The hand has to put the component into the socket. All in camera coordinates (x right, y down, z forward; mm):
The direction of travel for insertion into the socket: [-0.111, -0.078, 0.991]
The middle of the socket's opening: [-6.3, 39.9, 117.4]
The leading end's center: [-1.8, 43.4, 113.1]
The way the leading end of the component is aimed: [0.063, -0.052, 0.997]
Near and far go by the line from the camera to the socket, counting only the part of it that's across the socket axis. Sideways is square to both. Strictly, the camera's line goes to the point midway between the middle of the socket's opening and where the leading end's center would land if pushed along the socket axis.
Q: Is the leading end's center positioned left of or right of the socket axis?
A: right
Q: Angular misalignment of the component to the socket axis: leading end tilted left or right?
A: right
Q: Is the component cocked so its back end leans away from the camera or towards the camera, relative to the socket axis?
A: towards
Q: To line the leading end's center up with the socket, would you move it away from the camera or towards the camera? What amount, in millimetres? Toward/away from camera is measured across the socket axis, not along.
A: towards, 4 mm
